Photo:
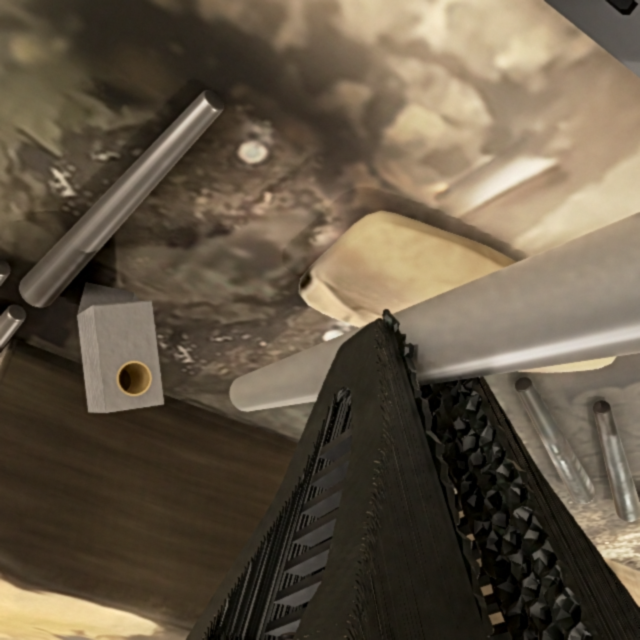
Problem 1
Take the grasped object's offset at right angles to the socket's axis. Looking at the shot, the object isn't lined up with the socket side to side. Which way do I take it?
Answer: Right
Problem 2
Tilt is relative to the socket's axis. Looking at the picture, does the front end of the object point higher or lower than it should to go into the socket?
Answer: lower
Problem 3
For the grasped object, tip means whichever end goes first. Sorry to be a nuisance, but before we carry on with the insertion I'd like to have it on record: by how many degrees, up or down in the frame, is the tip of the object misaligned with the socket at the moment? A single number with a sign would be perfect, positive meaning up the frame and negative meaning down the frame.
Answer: -5°
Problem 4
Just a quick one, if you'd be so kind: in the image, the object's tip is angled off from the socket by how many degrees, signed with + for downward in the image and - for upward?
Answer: +5°
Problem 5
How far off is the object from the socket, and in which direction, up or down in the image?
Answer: 9 mm down
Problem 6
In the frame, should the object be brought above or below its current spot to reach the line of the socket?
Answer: Above
